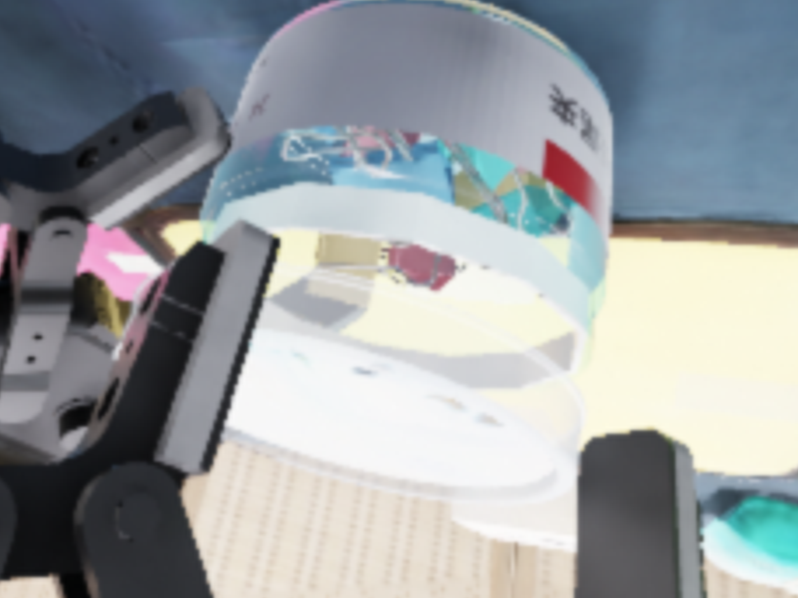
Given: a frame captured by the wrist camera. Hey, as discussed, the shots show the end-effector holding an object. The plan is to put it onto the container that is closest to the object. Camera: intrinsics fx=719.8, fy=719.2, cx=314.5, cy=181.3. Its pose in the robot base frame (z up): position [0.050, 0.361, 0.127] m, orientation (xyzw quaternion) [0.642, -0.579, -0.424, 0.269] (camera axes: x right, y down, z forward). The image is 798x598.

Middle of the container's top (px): [383, 324]
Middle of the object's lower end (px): [347, 372]
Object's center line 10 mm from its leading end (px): [336, 415]
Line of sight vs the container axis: 69.9 degrees
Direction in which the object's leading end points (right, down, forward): [0.26, -0.81, 0.52]
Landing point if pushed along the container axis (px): [360, 312]
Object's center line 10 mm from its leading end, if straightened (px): [337, 415]
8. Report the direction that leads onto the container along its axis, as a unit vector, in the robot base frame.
[0.00, 0.00, -1.00]
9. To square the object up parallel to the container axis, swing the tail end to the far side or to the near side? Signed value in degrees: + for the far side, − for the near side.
1.9
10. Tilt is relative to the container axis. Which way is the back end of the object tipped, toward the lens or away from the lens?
Toward the lens
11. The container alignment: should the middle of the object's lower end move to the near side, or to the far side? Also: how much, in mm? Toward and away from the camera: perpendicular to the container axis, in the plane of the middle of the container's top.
Hard to tell from this view: somewhere between 1.0 mm to the far side and 12.0 mm to the far side. A closer look or another angle would help.
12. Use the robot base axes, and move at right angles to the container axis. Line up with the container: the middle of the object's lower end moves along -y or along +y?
-y
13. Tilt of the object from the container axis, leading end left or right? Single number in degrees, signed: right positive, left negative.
1.3
